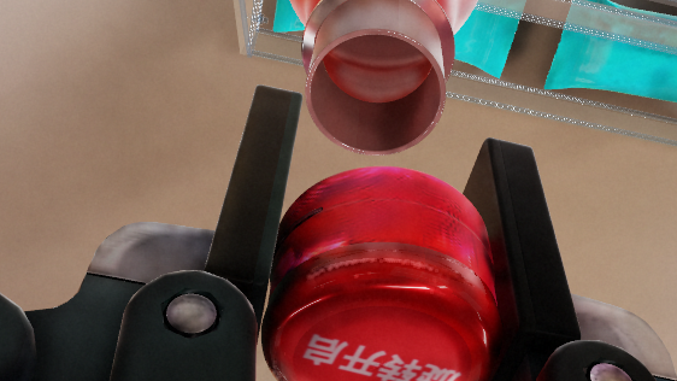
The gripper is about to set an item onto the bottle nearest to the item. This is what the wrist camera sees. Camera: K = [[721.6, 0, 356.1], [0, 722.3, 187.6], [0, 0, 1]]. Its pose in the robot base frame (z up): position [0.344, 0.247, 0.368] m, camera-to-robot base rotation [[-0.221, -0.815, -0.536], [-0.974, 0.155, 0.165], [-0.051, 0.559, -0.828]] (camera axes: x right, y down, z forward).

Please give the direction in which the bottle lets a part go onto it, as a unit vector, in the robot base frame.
[0.00, 0.00, -1.00]
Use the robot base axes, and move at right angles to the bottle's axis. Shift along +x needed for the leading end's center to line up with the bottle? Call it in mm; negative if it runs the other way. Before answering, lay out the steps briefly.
Move right ≈ -2.1 mm, along [-0.25, -0.97, 0.00]
Move farther from the camera ≈ -5.6 mm, along [-0.97, 0.25, 0.00]
x: -2.1 × -0.25 + -5.6 × -0.97 = 6.0 mm
Answer: 6.0
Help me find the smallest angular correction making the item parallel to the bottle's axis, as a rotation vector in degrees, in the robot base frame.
[0, 5, 0]
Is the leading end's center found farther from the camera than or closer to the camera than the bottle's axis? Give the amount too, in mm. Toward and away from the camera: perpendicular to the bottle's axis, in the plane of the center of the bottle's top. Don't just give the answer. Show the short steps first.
Leading end at (381,247), bottle at (375,96)
Gap along the axis ≈ 33.1 mm
Pushed straight on, it lands at (386,126)
Its miss has a component of 29.5 px farther from the camera
Scale that way ≈ 5.25 px/mm
Offset = 29.5 / 5.25 = 5.6 mm
Answer: Farther, 5.6 mm
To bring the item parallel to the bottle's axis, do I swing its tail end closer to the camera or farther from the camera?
Closer
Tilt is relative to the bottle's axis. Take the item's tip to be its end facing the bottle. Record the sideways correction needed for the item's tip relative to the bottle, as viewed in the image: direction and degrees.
Right, 2°
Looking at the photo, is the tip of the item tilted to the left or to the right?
To the left.
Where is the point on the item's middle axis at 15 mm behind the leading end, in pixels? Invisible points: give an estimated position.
(381,336)
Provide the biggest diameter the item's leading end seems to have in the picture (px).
212 px
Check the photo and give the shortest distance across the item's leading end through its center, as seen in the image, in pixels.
153 px
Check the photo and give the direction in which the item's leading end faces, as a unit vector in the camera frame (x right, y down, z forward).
[0.03, -0.63, 0.78]
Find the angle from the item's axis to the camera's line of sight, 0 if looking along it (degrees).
44°
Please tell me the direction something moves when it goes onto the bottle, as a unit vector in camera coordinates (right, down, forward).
[0.05, -0.56, 0.83]
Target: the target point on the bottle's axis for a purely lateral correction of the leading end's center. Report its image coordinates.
(367,212)
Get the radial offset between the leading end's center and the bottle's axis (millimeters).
6.0 mm
